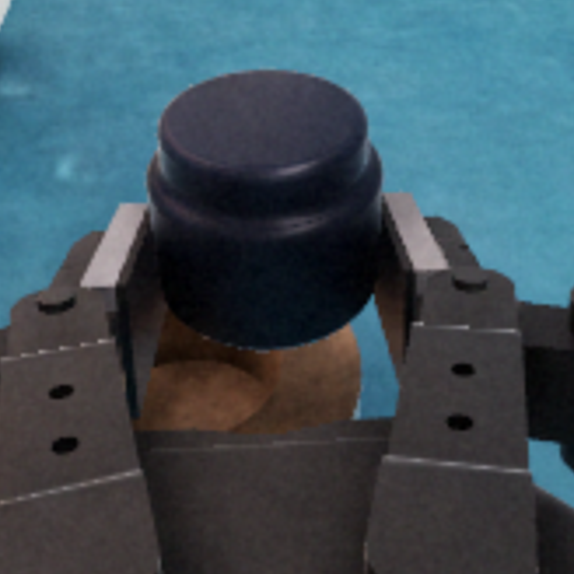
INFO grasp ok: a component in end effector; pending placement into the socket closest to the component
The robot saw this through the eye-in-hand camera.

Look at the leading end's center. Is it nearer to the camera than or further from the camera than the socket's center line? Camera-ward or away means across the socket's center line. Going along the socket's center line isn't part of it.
Nearer
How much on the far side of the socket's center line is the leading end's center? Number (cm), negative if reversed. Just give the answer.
-0.6
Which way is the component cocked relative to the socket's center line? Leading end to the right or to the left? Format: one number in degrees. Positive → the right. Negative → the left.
2
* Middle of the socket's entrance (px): (182, 361)
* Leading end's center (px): (269, 275)
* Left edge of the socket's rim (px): (79, 368)
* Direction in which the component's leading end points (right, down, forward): [0.00, 0.85, 0.53]
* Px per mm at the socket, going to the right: 4.9
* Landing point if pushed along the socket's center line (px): (270, 376)
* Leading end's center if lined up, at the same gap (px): (173, 260)
